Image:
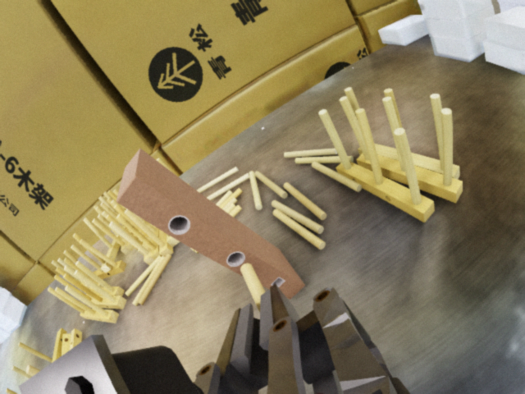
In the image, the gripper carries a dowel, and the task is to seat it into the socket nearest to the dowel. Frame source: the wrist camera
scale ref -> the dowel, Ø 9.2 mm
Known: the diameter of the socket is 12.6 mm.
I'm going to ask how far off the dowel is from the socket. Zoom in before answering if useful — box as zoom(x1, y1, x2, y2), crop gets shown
zoom(180, 220, 280, 320)
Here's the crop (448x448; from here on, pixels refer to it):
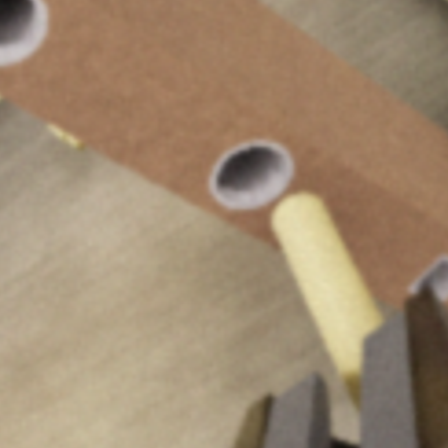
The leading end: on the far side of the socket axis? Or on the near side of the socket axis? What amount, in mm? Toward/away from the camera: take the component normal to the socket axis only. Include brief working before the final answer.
Leading end at [297, 212], socket at [252, 175]
Gap along the axis ≈ 7.6 mm
Pushed straight in, it lands at [283, 185]
Its miss has a component of 22.1 px to the far side
Scale that way ≈ 4.21 px/mm
Offset = 22.1 / 4.21 = 5.2 mm
So: 5.2 mm to the far side
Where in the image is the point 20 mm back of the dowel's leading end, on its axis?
[335, 293]
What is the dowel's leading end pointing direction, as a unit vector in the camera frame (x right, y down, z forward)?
[-0.35, -0.43, 0.83]
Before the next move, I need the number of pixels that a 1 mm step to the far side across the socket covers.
4.3
